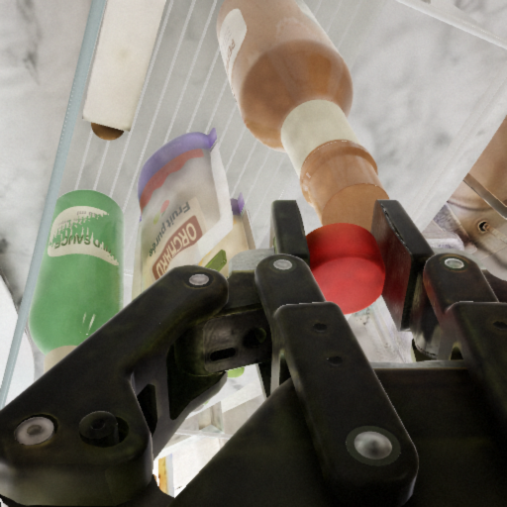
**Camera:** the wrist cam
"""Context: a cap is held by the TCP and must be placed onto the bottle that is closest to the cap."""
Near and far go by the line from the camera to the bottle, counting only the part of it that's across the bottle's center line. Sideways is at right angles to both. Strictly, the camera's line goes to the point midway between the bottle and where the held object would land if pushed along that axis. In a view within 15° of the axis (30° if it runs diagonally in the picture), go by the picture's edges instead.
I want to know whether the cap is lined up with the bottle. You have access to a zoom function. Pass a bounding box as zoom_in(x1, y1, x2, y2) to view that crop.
zoom_in(257, 70, 507, 320)
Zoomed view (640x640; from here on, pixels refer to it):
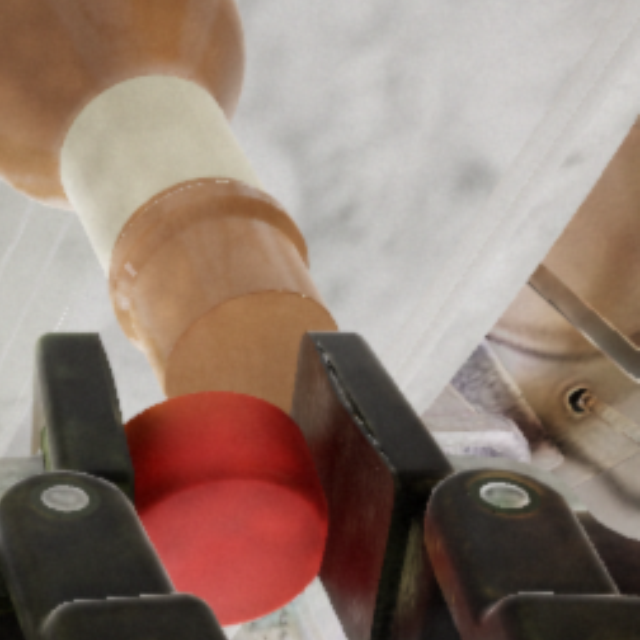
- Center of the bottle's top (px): [252, 368]
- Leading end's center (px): [200, 475]
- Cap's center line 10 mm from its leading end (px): [212, 540]
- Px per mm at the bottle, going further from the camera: 6.2
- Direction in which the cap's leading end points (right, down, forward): [-0.03, -0.69, 0.72]
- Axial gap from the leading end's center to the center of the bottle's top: 18.9 mm
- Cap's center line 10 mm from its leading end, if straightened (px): [223, 535]
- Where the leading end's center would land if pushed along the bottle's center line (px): [161, 376]
